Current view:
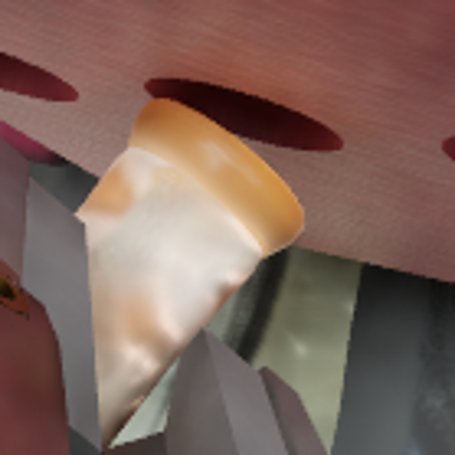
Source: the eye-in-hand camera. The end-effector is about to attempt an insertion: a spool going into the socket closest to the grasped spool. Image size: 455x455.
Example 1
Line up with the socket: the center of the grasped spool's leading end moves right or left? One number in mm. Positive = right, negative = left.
0

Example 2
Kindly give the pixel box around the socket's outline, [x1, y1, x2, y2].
[144, 78, 343, 151]

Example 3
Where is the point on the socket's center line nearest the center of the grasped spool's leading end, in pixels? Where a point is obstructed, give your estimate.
(229, 160)

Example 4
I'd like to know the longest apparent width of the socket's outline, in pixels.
208 px

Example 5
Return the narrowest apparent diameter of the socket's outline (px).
43 px

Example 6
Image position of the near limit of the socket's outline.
(250, 94)

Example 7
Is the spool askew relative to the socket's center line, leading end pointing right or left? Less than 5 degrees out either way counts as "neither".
right

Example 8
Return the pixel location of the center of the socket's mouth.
(243, 116)

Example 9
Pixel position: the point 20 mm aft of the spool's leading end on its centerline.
(100, 319)

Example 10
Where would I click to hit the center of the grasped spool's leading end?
(229, 160)

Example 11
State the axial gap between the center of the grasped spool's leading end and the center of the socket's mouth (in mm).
5 mm

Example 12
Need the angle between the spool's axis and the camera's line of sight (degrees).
77 degrees

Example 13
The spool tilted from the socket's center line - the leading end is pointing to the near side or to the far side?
far side

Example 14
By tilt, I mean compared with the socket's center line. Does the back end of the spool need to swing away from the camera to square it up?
Yes
